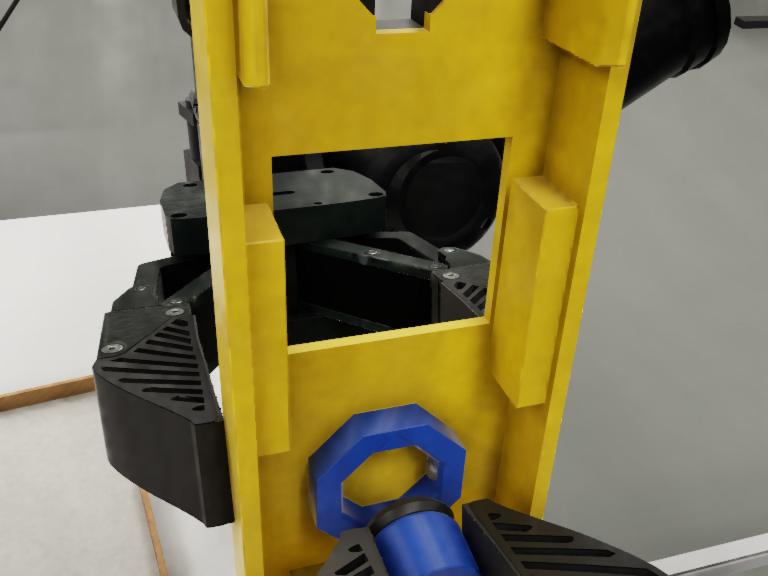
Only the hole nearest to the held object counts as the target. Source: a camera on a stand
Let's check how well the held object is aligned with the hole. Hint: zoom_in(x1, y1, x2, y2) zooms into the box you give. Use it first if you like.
zoom_in(300, 350, 510, 560)
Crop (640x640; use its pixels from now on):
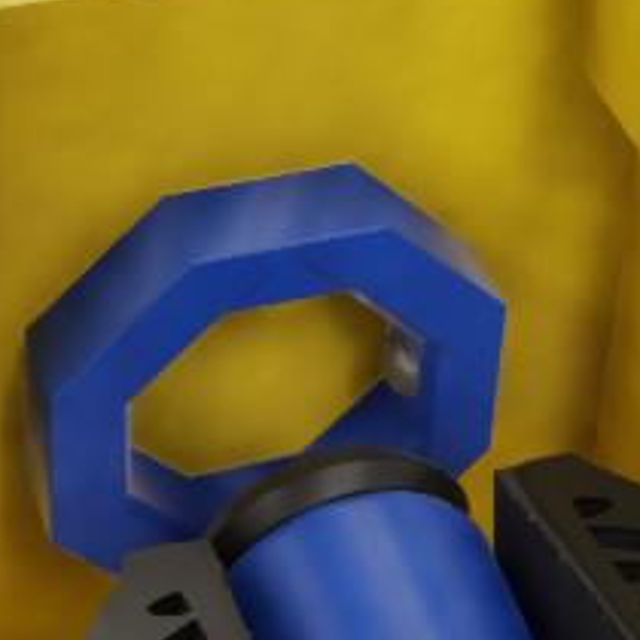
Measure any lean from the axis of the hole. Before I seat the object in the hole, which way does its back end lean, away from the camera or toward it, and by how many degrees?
Away from the camera, by 7 degrees.
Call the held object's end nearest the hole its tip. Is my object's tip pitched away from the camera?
No.
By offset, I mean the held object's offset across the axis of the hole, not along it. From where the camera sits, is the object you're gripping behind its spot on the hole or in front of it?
Behind
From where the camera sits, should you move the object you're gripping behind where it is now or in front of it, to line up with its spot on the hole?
In front
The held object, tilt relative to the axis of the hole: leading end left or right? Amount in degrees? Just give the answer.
3 degrees right
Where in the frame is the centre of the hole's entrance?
(279, 427)
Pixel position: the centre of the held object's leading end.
(319, 529)
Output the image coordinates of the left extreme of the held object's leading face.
(190, 587)
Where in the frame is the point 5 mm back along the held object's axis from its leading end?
(342, 585)
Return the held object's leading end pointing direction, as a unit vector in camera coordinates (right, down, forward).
[-0.31, -0.60, 0.74]
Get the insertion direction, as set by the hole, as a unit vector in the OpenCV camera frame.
[-0.31, -0.50, 0.81]
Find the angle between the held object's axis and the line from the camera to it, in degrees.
57
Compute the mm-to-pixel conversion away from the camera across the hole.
9.0
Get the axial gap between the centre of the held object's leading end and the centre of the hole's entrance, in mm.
7
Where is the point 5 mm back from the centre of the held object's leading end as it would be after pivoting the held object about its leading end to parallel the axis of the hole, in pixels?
(342, 580)
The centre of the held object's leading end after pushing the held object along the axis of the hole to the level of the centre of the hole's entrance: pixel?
(287, 460)
